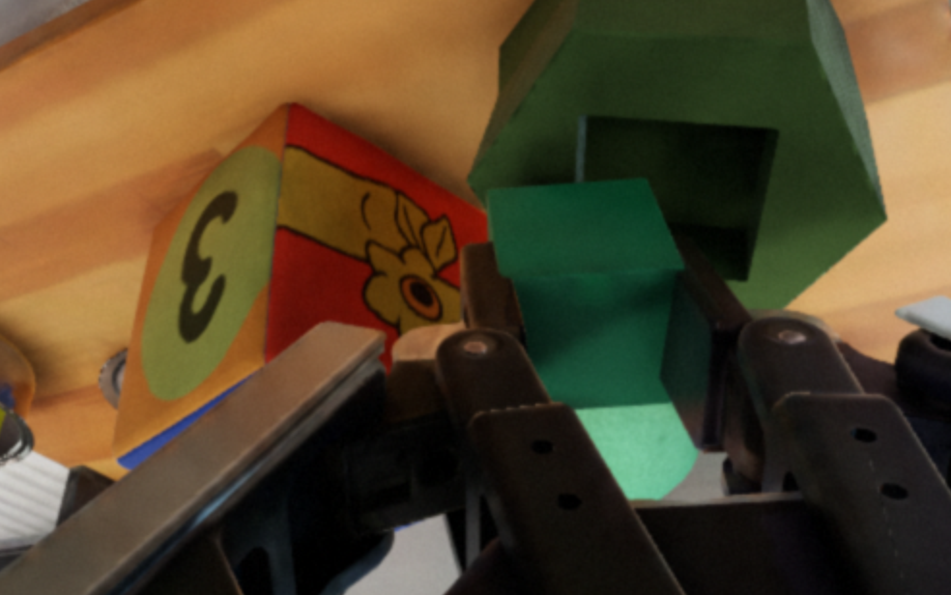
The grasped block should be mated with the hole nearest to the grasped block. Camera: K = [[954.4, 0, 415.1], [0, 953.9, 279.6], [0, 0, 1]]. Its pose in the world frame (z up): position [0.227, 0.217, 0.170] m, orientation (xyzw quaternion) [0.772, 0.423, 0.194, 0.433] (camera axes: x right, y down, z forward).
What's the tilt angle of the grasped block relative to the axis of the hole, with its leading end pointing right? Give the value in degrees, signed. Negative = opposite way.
-15.3
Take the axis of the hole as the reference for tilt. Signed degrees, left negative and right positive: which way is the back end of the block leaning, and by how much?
+15.3°
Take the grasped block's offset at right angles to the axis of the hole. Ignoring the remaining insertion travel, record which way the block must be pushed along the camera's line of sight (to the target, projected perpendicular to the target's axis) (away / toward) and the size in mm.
Toward, 7.8 mm
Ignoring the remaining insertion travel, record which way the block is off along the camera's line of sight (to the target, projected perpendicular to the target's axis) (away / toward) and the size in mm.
Away, 7.8 mm
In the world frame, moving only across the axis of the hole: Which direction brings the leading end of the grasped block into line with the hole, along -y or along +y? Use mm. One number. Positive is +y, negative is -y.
18.9
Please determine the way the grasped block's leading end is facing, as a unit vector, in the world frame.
[0.25, -0.27, -0.93]
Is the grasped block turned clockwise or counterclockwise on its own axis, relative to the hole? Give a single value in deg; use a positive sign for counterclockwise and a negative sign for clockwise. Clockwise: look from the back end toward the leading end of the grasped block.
1.3
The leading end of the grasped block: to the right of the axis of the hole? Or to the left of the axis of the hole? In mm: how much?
Left, 17.4 mm
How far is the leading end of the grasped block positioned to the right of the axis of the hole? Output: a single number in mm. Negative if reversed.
-17.4
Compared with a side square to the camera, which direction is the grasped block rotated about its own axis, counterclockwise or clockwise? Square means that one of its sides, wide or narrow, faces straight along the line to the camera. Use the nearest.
Clockwise
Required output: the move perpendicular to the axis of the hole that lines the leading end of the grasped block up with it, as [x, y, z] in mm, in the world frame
[2.3, 18.9, 0.8]
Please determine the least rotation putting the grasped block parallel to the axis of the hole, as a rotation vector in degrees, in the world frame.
[15, -4, 5]
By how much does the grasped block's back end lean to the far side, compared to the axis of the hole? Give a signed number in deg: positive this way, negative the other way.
-5.3
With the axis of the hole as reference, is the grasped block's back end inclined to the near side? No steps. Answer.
Yes
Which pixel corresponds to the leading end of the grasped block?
(564, 249)
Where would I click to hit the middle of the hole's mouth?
(666, 201)
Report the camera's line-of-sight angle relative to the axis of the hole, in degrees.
34.7°
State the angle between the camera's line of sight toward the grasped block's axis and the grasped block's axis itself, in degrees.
34.7°
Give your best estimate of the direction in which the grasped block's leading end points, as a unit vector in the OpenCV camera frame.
[-0.02, -0.58, 0.82]
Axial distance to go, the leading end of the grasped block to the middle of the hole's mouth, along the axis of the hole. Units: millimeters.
9.0 mm
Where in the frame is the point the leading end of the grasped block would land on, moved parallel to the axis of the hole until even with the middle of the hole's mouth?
(570, 221)
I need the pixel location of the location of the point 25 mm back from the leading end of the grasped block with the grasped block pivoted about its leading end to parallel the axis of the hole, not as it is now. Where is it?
(545, 337)
